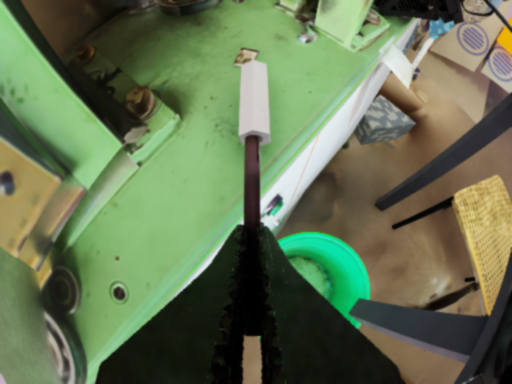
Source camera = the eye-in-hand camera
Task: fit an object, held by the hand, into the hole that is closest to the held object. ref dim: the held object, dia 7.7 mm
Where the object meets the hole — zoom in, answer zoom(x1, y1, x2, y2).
zoom(190, 110, 290, 210)
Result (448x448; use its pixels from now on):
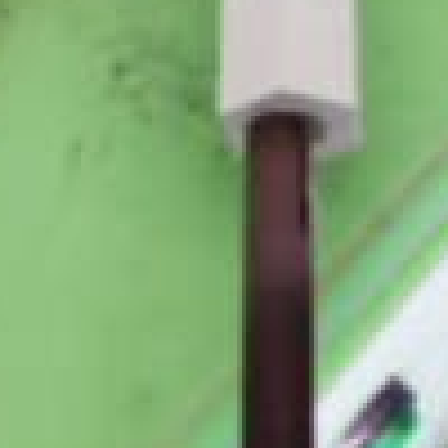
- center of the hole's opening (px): (291, 131)
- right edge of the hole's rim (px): (327, 131)
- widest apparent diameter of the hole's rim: 72 px
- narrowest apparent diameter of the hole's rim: 36 px
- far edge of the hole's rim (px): (291, 149)
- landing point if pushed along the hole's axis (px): (277, 114)

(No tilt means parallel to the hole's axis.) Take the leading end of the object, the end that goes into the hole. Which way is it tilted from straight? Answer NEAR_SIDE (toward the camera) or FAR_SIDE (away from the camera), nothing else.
FAR_SIDE

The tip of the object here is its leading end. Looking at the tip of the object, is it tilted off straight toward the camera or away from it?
Away

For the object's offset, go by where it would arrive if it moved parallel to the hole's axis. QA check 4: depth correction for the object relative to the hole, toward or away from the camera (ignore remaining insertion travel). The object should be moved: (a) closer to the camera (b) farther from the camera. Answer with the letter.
b
